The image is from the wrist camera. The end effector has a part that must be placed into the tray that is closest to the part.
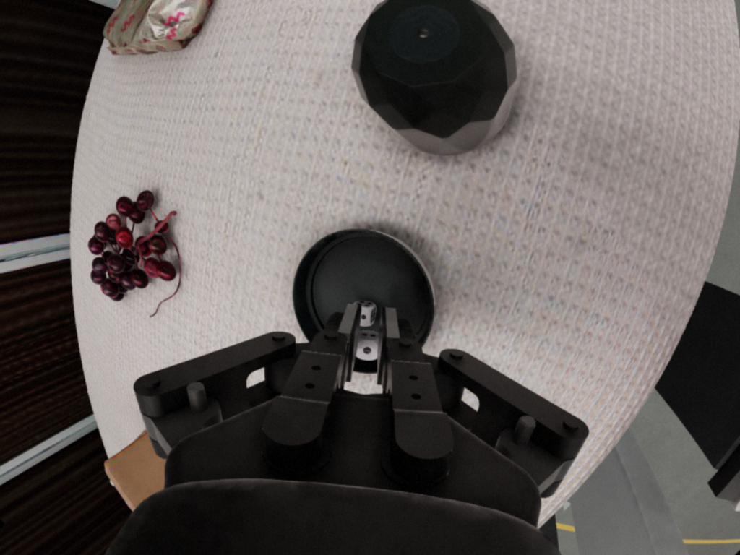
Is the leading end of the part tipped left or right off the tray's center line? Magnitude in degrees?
16 degrees left
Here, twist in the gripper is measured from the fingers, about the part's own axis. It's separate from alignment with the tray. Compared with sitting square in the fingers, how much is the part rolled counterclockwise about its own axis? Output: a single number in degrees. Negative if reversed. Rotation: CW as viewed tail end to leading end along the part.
0
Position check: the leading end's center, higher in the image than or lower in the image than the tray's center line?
Lower
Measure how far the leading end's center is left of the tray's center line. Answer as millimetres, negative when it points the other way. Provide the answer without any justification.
-8
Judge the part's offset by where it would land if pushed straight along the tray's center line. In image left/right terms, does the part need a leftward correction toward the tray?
Yes
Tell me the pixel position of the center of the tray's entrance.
[357, 305]
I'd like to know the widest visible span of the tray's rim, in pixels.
146
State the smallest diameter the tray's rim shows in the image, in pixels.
131
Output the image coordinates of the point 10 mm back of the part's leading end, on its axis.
[367, 349]
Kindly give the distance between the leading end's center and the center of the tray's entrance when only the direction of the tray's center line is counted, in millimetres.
6
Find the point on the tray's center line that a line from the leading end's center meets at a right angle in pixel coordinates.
[353, 308]
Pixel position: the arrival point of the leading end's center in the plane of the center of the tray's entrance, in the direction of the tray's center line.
[371, 336]
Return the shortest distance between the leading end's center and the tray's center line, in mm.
18
